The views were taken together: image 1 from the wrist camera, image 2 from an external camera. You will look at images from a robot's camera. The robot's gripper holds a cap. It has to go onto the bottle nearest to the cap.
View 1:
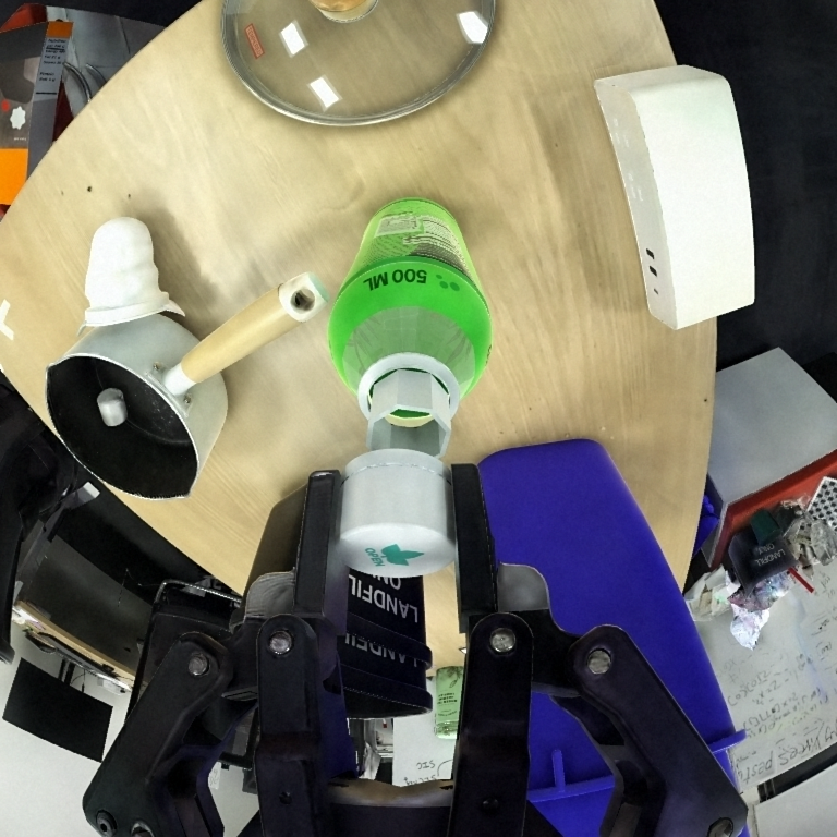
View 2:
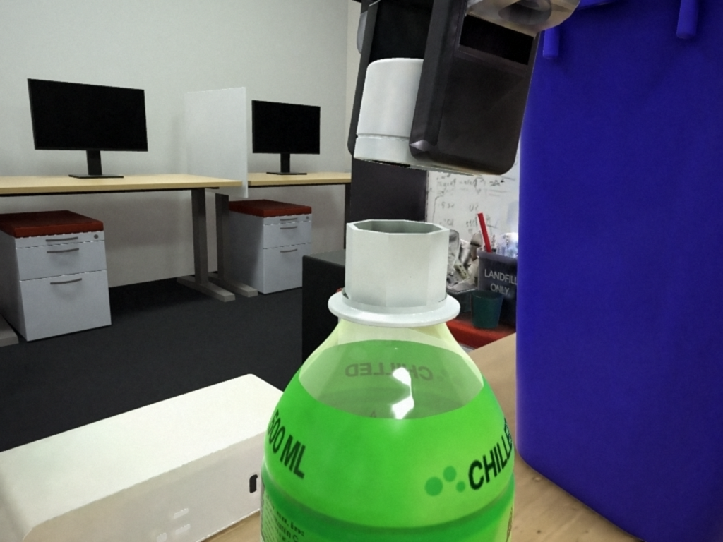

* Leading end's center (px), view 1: (397,483)
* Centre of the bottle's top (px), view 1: (407,438)
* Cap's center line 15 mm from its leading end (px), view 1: (396,534)
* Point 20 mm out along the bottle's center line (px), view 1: (406,493)
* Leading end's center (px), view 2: (417,167)
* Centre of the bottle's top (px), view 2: (397,226)
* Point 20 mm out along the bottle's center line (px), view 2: (401,140)
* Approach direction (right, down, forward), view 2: [-0.03, 0.97, 0.23]
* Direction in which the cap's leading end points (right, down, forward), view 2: [-0.15, 0.97, 0.17]
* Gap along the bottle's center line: 14 mm
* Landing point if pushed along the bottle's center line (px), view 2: (414,227)
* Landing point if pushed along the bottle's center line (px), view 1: (399,447)
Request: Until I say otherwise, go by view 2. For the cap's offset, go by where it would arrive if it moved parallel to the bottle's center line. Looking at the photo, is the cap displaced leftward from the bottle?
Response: No
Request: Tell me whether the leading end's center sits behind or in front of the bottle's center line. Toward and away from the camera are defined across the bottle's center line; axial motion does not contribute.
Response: In front
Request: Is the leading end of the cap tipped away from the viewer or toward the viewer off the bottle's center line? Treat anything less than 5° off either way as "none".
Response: none
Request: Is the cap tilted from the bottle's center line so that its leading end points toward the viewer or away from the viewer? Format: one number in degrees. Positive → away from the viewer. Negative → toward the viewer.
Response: -3.6
